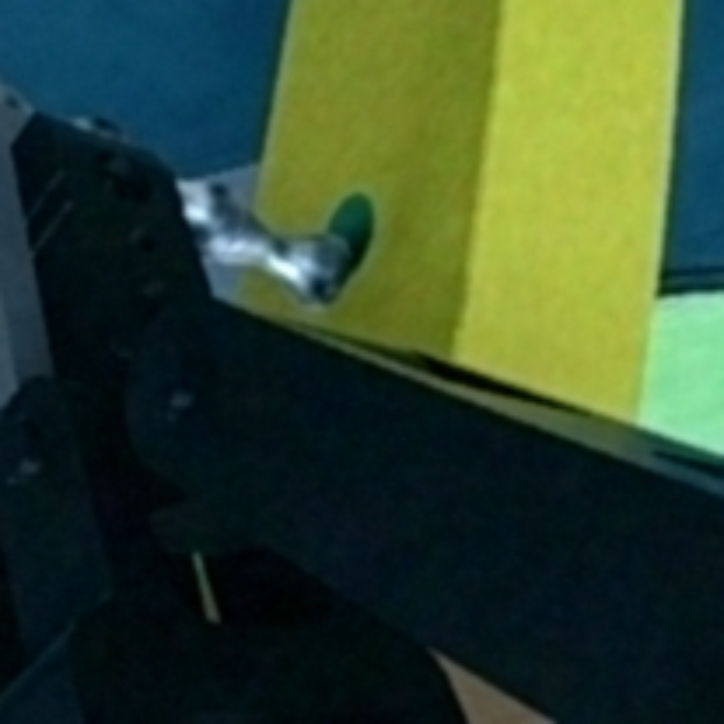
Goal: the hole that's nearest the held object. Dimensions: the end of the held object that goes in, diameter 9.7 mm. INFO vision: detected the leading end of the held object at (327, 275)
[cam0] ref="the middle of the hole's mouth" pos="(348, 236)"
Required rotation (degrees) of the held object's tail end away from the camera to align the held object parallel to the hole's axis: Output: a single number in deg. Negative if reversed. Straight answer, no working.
+4

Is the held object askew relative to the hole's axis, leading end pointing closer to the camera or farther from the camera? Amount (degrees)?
4° farther

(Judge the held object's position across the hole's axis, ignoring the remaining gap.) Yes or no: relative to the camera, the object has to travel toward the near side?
No

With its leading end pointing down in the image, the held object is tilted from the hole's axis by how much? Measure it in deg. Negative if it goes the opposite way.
+6

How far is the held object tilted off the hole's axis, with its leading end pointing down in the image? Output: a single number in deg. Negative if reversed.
+6

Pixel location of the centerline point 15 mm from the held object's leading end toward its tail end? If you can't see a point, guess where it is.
(232, 235)

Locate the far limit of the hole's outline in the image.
(328, 231)

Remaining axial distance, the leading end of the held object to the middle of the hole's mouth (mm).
7.2 mm

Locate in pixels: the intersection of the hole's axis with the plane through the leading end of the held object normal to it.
(303, 223)

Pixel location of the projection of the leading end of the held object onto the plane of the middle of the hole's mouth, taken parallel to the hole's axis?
(374, 287)
